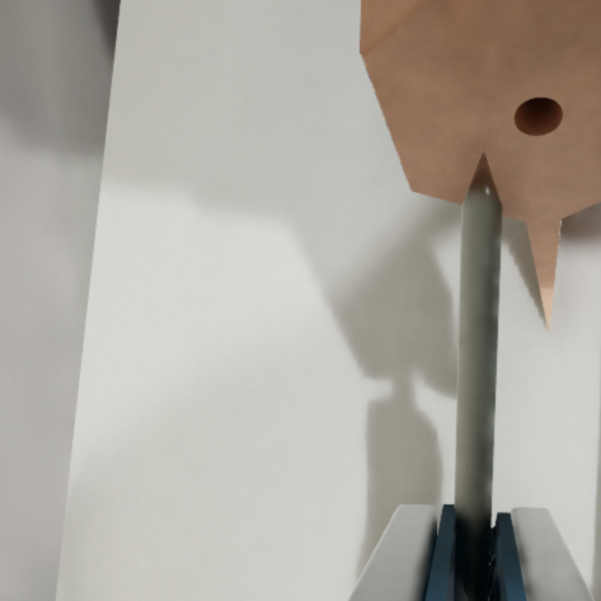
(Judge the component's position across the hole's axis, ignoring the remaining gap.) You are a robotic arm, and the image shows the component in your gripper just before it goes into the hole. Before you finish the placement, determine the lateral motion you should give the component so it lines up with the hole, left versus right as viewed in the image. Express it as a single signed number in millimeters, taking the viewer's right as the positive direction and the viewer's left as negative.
+7.1 mm
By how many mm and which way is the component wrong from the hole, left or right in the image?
7.1 mm left
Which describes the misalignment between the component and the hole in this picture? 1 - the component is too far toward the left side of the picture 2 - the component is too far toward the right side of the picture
1
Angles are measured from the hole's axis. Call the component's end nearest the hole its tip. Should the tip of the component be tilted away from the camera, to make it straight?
Yes
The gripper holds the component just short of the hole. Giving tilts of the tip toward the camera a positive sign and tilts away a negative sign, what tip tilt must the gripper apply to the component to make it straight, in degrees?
-9.0°
